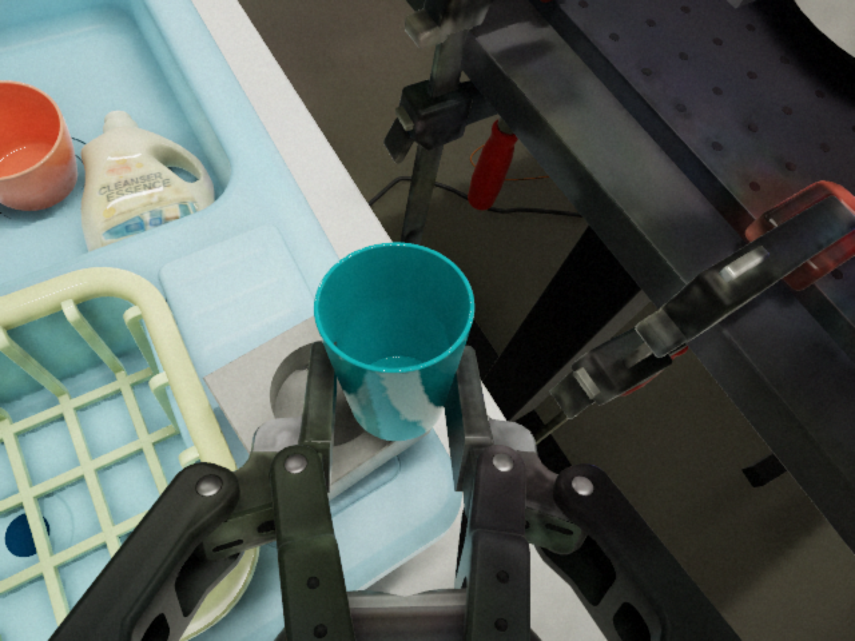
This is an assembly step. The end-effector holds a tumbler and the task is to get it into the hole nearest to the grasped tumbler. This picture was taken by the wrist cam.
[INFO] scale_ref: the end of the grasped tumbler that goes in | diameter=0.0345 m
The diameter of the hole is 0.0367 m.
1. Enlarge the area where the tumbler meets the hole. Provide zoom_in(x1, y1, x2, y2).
zoom_in(240, 230, 600, 590)
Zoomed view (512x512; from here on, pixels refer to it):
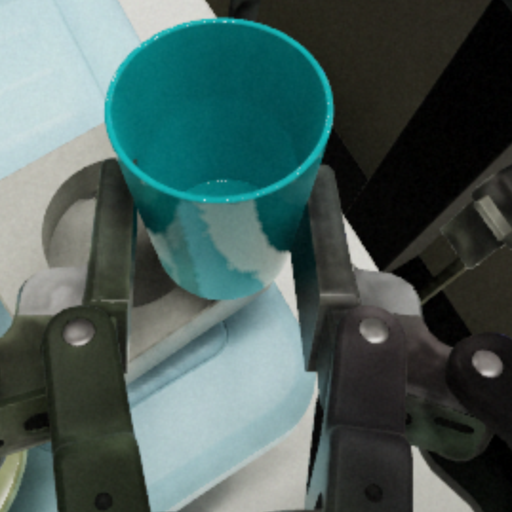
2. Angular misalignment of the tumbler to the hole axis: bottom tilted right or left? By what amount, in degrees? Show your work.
Bottom at (224, 239)
50 mm back along its center line: (219, 112)
If it were straight, that would be at (249, 155)
The difference has a component of 33.0 px left
At about 5.58 px/mm, that's 33.0 / 5.58 = 5.9 mm
Its top leans asin(5.9 / 50) = 7° that way, so its bottom points right
Final answer: Right, 7 deg
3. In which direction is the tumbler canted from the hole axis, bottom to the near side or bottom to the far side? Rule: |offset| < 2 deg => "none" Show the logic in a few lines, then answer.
Bottom at (224, 239)
50 mm back along its center line: (219, 112)
If it were straight, that would be at (249, 155)
The difference has a component of 41.8 px to the far side
At about 5.07 px/mm, that's 41.8 / 5.07 = 8.2 mm
Its top leans asin(8.2 / 50) = 9° that way, so its bottom points to the near side
Final answer: Near side
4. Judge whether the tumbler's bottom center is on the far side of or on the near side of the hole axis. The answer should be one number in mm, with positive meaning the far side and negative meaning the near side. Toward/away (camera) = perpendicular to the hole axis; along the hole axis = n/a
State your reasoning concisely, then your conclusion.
Bottom at (224, 239), hole at (122, 230)
Gap along the axis ≈ 5.1 mm
Pushed straight in, it lands at (222, 245)
Its miss has a component of 4.7 px to the near side
Scale that way ≈ 4.12 px/mm
Offset = 4.7 / 4.12 = 1.1 mm
Final answer: -1.1
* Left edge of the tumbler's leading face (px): (157, 235)
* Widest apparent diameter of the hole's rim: 160 px
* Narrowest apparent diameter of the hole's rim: 150 px
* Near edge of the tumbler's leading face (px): (217, 301)
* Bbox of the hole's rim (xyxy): [41, 157, 201, 308]
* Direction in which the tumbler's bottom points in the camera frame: [-0.02, 0.56, 0.83]
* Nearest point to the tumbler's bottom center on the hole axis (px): (122, 223)
